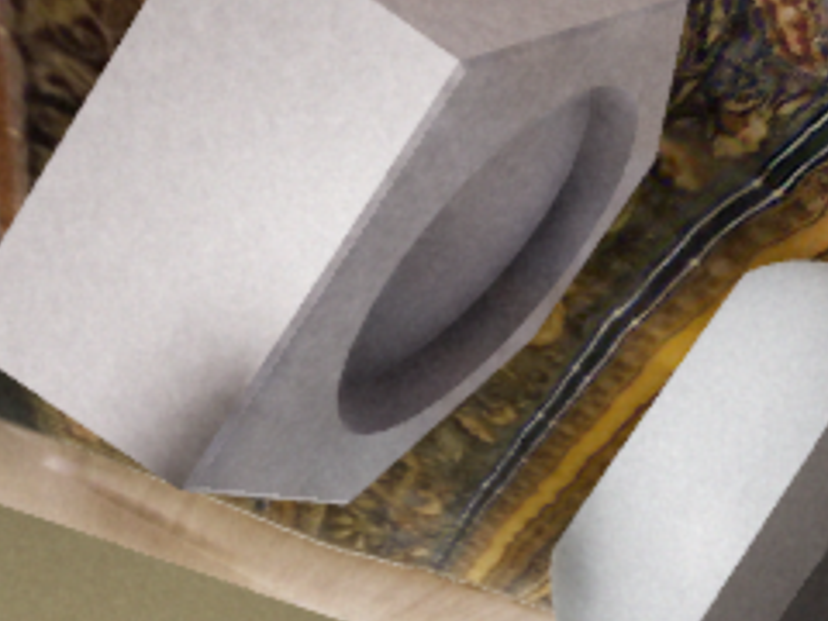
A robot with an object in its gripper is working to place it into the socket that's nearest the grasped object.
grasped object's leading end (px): (654, 403)
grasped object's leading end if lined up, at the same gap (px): (676, 374)
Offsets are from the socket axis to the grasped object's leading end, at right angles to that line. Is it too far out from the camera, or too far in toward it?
Too far in toward the camera, 8 mm.
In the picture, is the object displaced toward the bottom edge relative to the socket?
Yes
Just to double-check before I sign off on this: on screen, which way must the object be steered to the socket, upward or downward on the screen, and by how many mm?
Upward, 5 mm
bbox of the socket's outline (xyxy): [337, 85, 637, 434]
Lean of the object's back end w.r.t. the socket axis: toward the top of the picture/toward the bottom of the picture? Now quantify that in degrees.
up, 1°
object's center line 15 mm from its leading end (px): (738, 460)
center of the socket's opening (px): (513, 260)
